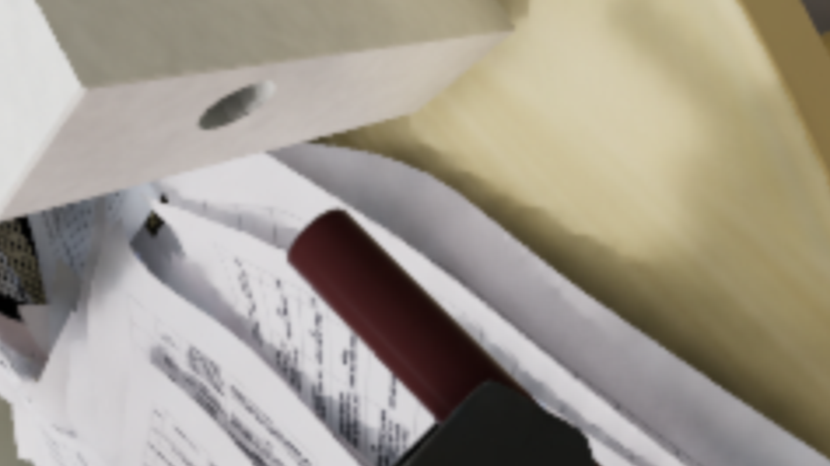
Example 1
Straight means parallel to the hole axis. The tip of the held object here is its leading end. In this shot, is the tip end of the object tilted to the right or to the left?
It's tilted to the left.
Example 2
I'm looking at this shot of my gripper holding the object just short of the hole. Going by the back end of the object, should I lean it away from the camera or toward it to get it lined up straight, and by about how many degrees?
Away from the camera, 5°
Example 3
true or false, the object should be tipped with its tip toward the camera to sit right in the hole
true
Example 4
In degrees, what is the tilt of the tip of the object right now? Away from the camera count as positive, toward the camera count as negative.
+5°
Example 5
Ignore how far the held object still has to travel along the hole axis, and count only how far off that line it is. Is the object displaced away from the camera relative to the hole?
No
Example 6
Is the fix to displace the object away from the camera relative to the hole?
Yes
